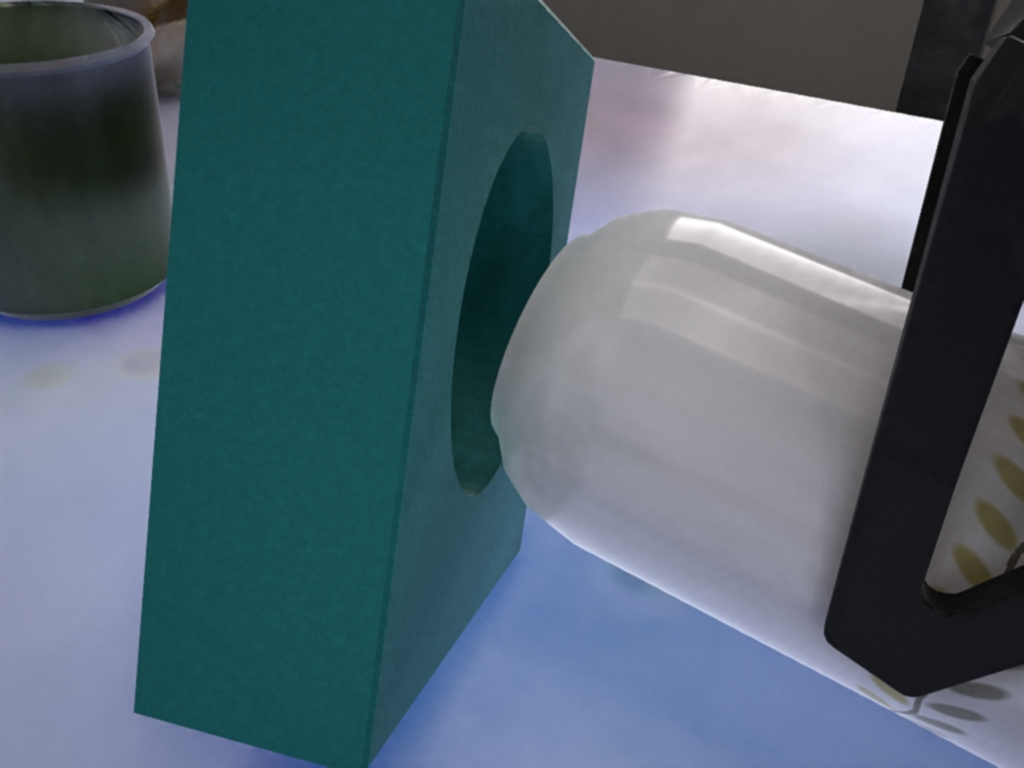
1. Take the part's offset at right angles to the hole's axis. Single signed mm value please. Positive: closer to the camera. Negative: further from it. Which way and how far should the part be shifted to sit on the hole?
6.2
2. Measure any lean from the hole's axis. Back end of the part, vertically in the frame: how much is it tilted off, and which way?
14°, down
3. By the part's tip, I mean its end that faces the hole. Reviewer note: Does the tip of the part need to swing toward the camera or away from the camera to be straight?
The tip needs to swing 4° toward the camera.
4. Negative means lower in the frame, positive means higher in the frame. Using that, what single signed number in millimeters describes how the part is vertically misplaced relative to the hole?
-2.5 mm
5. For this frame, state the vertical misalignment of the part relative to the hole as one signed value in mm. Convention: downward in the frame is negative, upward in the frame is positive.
-2.5 mm
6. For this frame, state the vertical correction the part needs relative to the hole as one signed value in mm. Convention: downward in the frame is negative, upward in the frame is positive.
+2.5 mm
